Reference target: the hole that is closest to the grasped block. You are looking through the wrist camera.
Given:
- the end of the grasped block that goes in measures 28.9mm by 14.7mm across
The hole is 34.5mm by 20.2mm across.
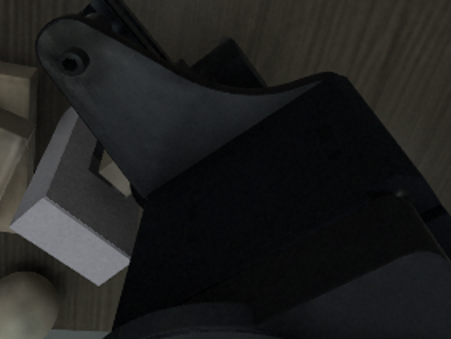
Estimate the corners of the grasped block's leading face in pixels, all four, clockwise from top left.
(109, 129), (133, 152), (126, 197), (97, 173)
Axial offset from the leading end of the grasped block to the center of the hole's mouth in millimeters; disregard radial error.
8.9 mm
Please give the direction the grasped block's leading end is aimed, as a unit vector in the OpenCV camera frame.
[-0.79, 0.54, 0.31]
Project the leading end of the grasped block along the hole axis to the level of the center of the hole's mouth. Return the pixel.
(101, 175)
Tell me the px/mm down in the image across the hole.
2.4
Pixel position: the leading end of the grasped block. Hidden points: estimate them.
(117, 162)
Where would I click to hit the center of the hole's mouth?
(113, 160)
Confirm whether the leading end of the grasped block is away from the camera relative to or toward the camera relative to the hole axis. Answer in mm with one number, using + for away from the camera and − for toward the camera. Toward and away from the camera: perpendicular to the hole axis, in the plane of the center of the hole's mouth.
-14.7
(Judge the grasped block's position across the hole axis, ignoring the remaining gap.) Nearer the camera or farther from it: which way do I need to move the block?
Farther from it.
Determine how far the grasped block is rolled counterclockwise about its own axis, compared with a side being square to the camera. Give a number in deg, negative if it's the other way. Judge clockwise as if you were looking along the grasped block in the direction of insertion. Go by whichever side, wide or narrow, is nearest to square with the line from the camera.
24
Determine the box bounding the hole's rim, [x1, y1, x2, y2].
[88, 125, 134, 200]
